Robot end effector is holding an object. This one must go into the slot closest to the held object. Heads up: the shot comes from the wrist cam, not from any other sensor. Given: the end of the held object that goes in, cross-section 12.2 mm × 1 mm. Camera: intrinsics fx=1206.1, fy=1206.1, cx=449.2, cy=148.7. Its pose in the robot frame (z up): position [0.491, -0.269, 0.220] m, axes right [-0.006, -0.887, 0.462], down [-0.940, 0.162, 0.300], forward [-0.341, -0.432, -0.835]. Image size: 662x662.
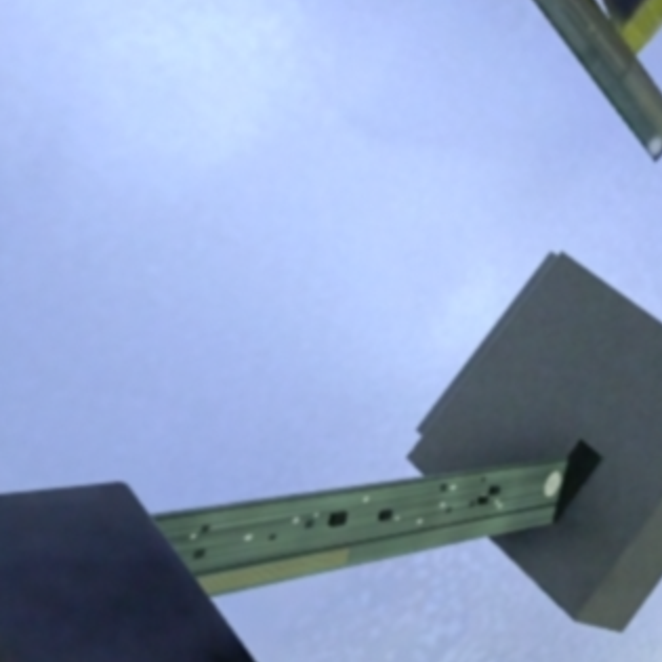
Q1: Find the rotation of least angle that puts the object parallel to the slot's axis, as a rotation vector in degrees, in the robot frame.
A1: [2, 6, -16]
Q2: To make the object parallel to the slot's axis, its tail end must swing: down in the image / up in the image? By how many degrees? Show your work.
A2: Leading end at [557, 489]
50 mm back along its center line: [387, 520]
If it were straight, that would be at [430, 431]
The difference has a component of 99.5 px down in the image
At about 6.84 px/mm, that's 99.5 / 6.84 = 14.5 mm
Its tail end leans asin(14.5 / 50) = 17° that way, so its leading end points up in the image
Final answer: 17 degrees up
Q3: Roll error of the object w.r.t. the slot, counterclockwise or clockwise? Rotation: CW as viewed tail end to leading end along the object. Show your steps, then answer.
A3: Across its leading end, its midline runs from [549, 521] to [565, 457]
Matched to the slot, that would run from [542, 516] to [572, 462]
So it's rolled about 16° counterclockwise
Final answer: counterclockwise
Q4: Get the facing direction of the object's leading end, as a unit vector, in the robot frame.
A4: [-0.40, -0.84, -0.36]
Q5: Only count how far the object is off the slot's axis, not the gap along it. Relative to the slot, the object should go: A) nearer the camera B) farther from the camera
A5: B
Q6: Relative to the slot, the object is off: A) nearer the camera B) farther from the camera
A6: A
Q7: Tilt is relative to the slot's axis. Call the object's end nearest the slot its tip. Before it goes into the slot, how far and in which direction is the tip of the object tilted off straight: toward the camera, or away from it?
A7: 2° toward the camera
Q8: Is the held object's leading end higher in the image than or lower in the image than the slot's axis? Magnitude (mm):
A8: 1.4 mm lower
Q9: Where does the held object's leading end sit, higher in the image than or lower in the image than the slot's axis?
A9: lower
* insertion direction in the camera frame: [0.45, 0.40, 0.80]
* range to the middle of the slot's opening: 23.5 cm
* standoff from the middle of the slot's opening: 3.8 mm
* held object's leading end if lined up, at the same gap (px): [556, 481]
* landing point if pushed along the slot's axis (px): [565, 493]
